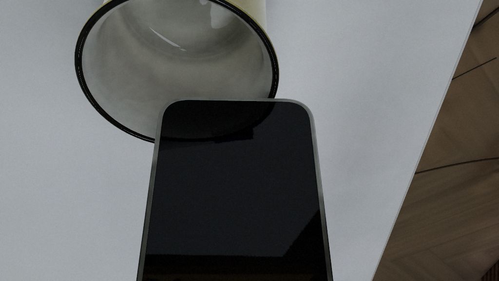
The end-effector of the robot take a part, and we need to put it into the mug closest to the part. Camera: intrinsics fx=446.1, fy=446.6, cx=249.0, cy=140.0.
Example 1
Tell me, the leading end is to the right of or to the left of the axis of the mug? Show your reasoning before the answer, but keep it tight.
Leading end at x=236, y=102, mug at x=178, y=81
Gap along the axis ≈ 1.6 mm
Pushed straight in, it lands at x=236, y=100
Its miss has a component of 59.5 px to the right
Scale that way ≈ 2.05 px/mm
Offset = 59.5 / 2.05 = 29.0 mm
=> right
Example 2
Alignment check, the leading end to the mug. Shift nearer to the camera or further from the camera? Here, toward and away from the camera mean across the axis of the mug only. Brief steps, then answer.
Leading end at x=236, y=102, mug at x=178, y=81
Gap along the axis ≈ 1.6 mm
Pushed straight in, it lands at x=236, y=100
Its miss has a component of 14.3 px further from the camera
Scale that way ≈ 1.55 px/mm
Offset = 14.3 / 1.55 = 9.2 mm
=> nearer
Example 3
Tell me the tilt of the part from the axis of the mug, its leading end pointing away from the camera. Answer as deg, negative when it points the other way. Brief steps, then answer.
Leading end at x=236, y=102
50 mm back along its center line: x=236, y=191
If it were straight, that would be at x=236, y=182
The difference has a component of 9.7 px further from the camera
At about 1.42 px/mm, that's 9.7 / 1.42 = 6.8 mm
Its tail end leans asin(6.8 / 50) = 8° that way, so its leading end points nearer to the camera
=> -8
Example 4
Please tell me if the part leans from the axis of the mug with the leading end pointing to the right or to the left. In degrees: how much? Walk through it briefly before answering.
Leading end at x=236, y=102
50 mm back along its center line: x=236, y=191
If it were straight, that would be at x=236, y=182
The difference has a component of 1.3 px to the right
At about 2.33 px/mm, that's 1.3 / 2.33 = 0.6 mm
Its tail end leans asin(0.6 / 50) = 1° that way, so its leading end points to the left
=> 1° left
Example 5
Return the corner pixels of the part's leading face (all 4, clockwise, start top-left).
x=174, y=95, x=298, y=97, x=296, y=108, x=176, y=106
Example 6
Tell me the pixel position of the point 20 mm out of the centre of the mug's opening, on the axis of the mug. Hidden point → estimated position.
x=174, y=109
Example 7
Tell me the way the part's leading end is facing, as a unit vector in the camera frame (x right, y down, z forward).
[-0.01, -0.82, 0.57]
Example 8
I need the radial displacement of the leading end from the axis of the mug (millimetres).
30.5
